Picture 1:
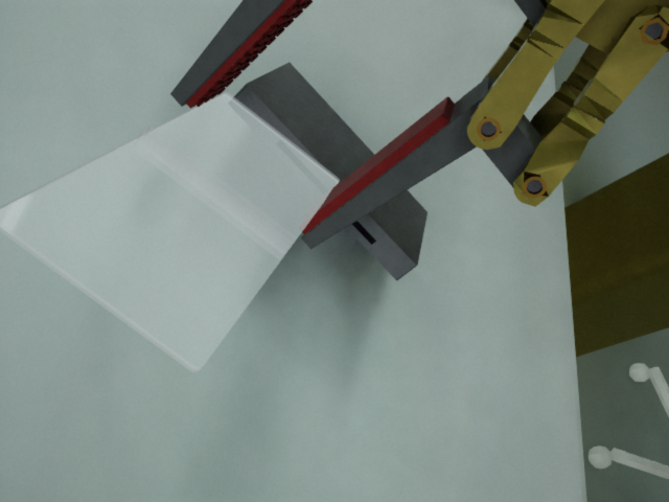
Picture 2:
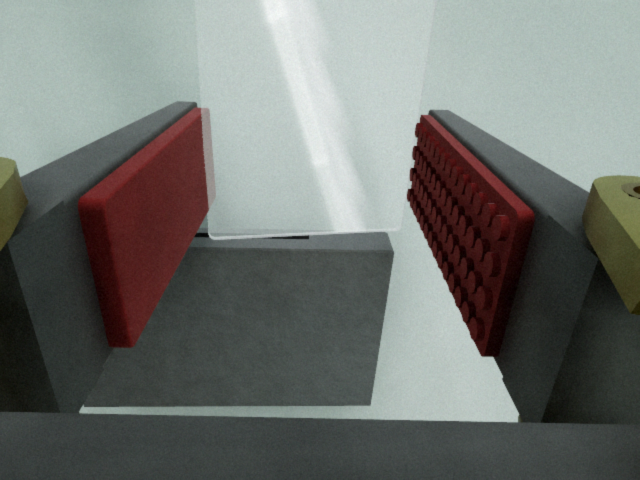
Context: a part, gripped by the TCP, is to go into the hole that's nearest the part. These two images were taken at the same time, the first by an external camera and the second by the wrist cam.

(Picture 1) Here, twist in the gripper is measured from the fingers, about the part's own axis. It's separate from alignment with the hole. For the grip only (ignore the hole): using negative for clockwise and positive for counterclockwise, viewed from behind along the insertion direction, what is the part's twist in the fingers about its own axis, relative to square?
13°
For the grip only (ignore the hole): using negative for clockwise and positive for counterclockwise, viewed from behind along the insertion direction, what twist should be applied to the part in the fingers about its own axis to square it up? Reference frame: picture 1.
-13°
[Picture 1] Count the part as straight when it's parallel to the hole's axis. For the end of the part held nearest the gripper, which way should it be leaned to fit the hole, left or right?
right
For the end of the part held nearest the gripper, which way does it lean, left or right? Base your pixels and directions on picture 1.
left
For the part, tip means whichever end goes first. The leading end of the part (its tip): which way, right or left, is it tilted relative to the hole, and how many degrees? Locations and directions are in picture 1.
Right, 3°
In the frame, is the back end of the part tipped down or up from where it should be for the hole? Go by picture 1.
down
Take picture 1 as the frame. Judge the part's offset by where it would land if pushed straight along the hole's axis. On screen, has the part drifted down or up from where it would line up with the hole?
Up
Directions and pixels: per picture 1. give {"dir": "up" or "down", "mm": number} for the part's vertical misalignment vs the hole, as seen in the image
{"dir": "up", "mm": 19.6}
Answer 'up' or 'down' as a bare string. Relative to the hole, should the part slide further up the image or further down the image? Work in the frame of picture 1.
down
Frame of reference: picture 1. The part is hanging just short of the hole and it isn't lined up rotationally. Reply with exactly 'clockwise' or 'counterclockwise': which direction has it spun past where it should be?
counterclockwise
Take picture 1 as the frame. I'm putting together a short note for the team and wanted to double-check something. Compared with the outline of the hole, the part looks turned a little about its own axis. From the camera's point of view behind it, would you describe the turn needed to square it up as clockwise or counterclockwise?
Clockwise
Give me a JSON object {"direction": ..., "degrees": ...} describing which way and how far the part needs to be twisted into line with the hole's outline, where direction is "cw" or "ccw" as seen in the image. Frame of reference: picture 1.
{"direction": "cw", "degrees": 10}
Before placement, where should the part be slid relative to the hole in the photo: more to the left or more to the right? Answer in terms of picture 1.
It should be slid more to the right.
